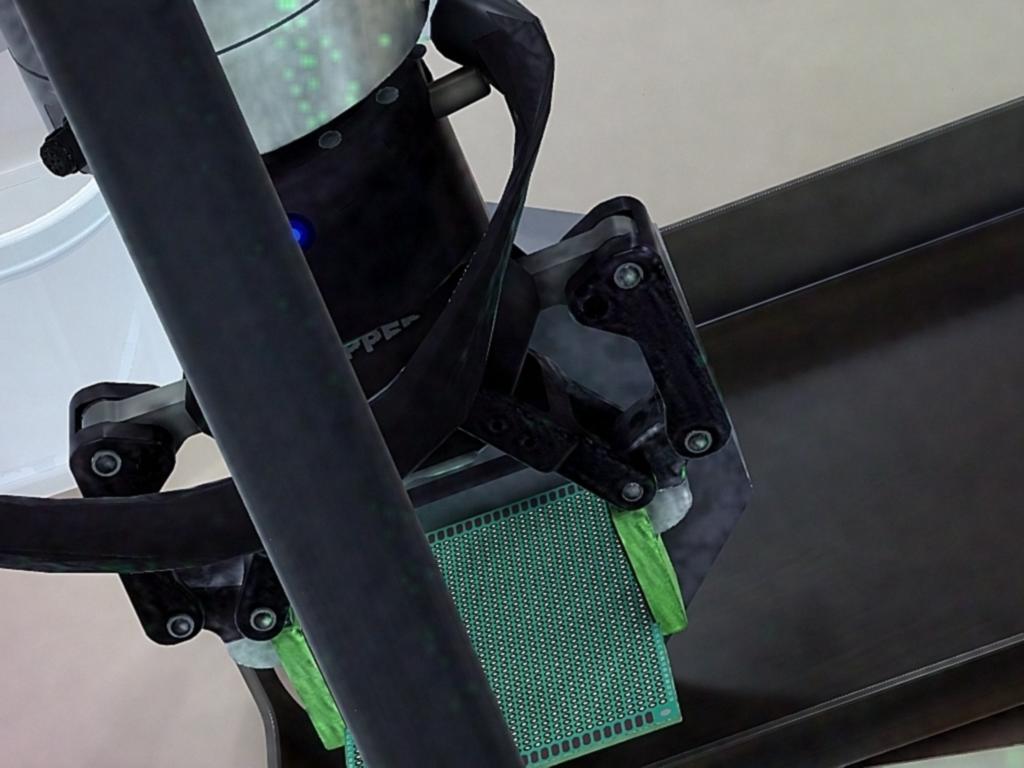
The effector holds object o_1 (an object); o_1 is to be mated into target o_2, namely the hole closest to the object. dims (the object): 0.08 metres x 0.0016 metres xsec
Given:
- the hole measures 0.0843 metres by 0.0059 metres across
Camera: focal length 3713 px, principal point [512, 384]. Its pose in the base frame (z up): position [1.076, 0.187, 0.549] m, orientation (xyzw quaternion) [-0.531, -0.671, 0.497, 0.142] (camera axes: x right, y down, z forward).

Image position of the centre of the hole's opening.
[504, 465]

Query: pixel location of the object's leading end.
[478, 518]

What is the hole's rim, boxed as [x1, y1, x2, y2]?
[346, 400, 663, 530]

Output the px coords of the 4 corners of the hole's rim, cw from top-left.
[346, 511], [656, 400], [663, 419], [354, 530]

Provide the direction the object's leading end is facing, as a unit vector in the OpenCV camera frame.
[-0.08, -0.46, 0.89]

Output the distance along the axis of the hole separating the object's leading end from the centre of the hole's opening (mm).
0.4 mm

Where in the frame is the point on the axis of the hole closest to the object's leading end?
[504, 466]

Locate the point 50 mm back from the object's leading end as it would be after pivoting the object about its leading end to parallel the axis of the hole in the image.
[495, 619]

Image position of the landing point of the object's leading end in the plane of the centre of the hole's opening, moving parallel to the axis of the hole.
[478, 517]

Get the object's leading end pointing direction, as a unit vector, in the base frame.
[-0.87, -0.50, -0.01]

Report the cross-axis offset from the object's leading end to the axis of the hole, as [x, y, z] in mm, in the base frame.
[-5.8, 9.9, 11.7]

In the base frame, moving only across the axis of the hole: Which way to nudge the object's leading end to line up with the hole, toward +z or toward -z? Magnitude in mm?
+z, 11.7 mm

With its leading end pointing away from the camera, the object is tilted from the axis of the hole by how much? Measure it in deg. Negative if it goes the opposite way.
1

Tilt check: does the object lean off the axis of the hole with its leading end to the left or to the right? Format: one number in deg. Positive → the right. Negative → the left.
1

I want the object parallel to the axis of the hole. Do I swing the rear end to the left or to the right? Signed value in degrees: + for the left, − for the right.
-1

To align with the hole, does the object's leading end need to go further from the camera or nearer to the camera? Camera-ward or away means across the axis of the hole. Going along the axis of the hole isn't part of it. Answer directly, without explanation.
Nearer
